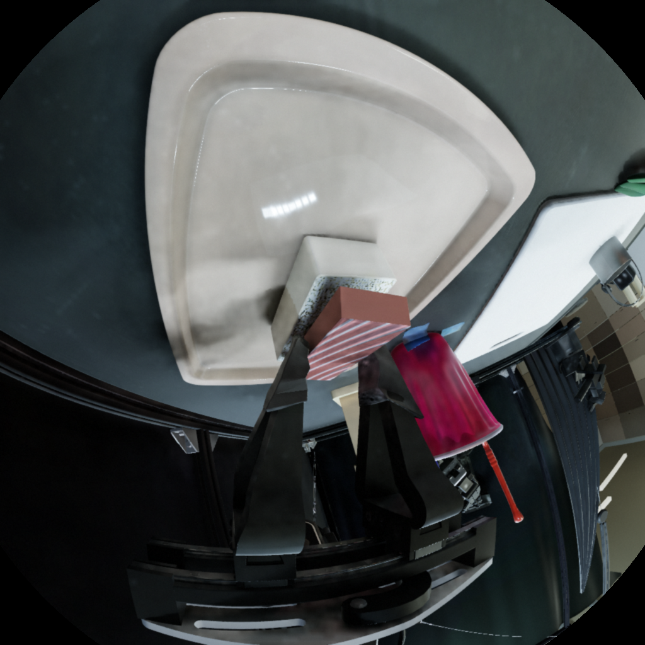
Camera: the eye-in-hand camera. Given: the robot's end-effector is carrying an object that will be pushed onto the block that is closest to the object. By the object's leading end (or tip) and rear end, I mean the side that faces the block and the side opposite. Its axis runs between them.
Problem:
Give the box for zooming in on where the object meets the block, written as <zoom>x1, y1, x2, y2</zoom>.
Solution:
<zoom>200, 150, 480, 430</zoom>
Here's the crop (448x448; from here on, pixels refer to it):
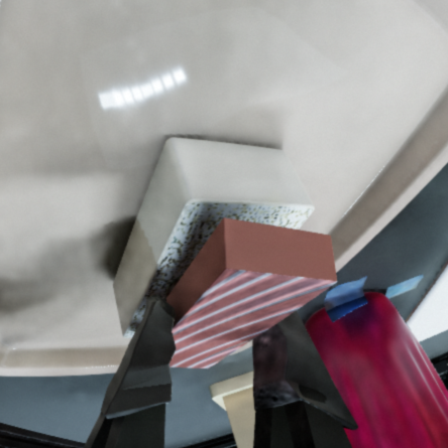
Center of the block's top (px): (205,286)
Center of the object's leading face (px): (212,297)
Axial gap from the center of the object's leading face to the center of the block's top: 7.9 mm
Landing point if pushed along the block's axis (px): (204,273)
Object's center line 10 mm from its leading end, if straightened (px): (223,331)
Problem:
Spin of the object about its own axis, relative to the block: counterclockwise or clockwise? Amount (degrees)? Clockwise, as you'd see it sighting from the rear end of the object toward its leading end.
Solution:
Counterclockwise, 4°
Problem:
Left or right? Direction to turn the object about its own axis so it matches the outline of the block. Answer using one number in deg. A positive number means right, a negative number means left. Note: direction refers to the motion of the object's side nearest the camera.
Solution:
4
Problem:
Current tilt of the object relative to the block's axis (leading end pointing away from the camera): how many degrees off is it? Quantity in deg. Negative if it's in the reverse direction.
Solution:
-2
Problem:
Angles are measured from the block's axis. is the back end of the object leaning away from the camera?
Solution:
yes
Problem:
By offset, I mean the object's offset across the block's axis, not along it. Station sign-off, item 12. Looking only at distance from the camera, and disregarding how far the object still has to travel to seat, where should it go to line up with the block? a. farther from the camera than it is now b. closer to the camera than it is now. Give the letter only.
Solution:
a
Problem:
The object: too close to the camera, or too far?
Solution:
Too close
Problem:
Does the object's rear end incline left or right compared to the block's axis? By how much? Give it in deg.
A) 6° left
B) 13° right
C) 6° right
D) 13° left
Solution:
D
